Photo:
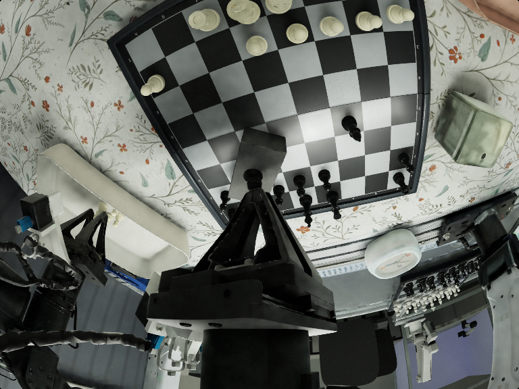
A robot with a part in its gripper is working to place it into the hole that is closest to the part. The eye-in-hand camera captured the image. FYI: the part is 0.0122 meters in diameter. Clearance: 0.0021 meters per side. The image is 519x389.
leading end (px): (254, 182)
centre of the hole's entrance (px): (252, 176)
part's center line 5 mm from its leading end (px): (254, 186)
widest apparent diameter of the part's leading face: 15 px
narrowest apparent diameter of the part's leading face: 11 px
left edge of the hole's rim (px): (243, 175)
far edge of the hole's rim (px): (252, 183)
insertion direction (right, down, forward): [0.05, -0.70, 0.72]
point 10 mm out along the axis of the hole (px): (252, 184)
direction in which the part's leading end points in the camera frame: [-0.04, -0.74, 0.67]
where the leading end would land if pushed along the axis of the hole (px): (255, 176)
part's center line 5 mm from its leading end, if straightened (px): (254, 186)

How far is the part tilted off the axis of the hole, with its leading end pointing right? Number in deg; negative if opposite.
-5

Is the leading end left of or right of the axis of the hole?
right

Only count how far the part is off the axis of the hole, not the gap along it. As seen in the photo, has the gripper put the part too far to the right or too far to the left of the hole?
It has put it too far to the right.
